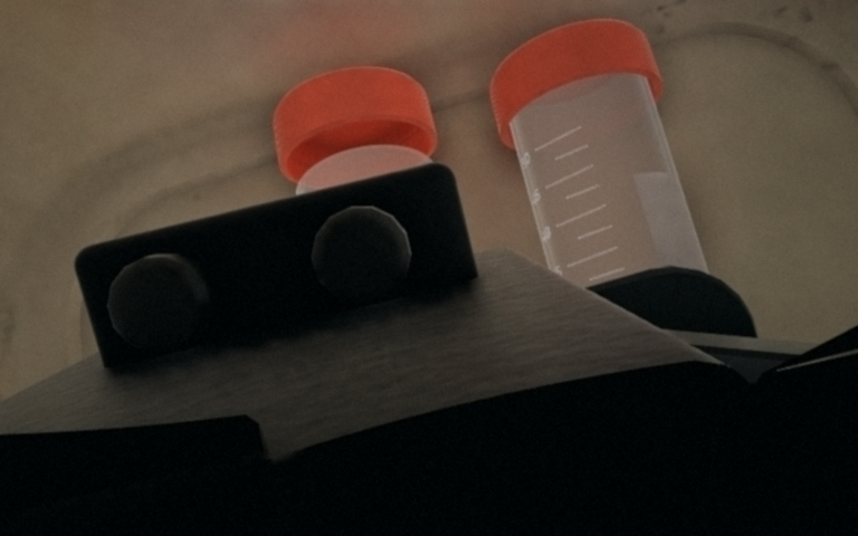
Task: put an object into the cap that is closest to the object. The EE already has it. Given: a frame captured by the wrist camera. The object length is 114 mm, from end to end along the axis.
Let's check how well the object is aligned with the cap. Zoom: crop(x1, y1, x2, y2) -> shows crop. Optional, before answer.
crop(180, 0, 500, 320)
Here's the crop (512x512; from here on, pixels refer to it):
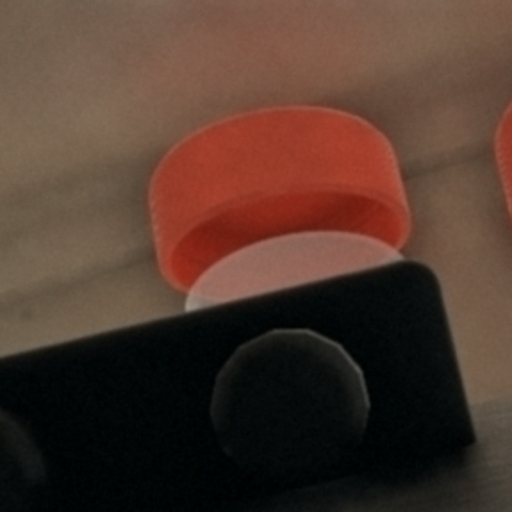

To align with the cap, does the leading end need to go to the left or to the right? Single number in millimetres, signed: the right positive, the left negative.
-0.4

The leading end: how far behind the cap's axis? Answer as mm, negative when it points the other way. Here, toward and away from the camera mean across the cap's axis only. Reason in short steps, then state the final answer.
Leading end at (299, 297), cap at (287, 250)
Gap along the axis ≈ 8.8 mm
Pushed straight in, it lands at (287, 237)
Its miss has a component of 12.5 px toward the viewer
Scale that way ≈ 3.25 px/mm
Offset = 12.5 / 3.25 = 3.8 mm
Answer: -3.8

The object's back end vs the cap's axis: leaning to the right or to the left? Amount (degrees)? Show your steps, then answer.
Leading end at (299, 297)
10 mm back along its center line: (312, 363)
If it were straight, that would be at (313, 367)
The difference has a component of 0.1 px to the left
At about 7.75 px/mm, that's 0.1 / 7.75 = 0.0 mm
Its back end leans asin(0.0 / 10) = 0° that way
Answer: 0°

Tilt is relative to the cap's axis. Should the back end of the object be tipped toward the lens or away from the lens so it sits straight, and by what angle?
Away from the lens, 7°

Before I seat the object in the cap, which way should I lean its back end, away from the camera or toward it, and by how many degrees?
Away from the camera, by 7 degrees.
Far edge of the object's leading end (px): (309, 348)
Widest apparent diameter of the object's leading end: 227 px
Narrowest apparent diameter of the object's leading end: 115 px
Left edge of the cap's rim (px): (171, 272)
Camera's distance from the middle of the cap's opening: 15.5 cm
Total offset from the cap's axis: 3.9 mm
